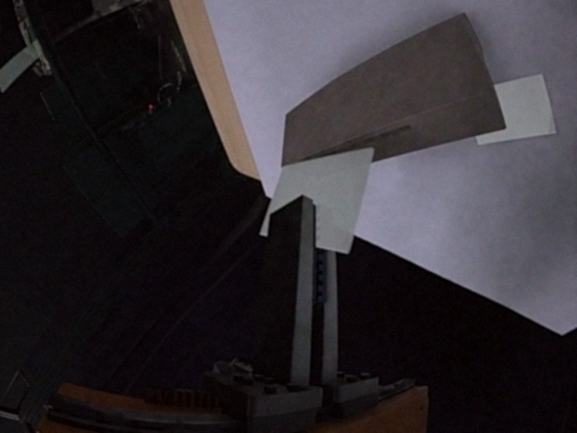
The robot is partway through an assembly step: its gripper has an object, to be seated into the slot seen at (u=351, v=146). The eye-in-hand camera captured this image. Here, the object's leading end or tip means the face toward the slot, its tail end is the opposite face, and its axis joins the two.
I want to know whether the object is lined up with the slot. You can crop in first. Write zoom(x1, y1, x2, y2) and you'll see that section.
zoom(250, 40, 500, 290)
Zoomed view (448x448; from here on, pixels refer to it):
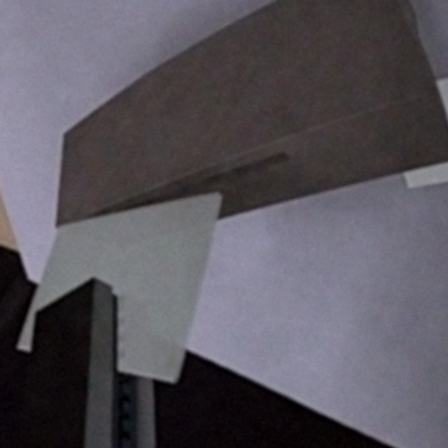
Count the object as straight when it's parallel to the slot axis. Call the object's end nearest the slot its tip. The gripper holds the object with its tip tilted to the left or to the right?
The tip is tilted to the right.
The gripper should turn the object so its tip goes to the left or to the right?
So the tip goes to the left.
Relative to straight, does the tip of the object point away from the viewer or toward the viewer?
away
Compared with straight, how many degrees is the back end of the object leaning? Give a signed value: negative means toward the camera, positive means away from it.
-3°
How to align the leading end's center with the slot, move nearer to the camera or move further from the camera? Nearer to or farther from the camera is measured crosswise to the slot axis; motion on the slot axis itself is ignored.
further
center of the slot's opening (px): (182, 191)
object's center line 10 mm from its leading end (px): (115, 246)
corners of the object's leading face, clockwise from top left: (59, 226), (219, 191), (222, 193), (61, 227)
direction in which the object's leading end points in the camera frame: [0.29, -0.94, 0.16]
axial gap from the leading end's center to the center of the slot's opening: 8 mm
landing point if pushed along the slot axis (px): (126, 185)
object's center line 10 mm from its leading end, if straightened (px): (124, 248)
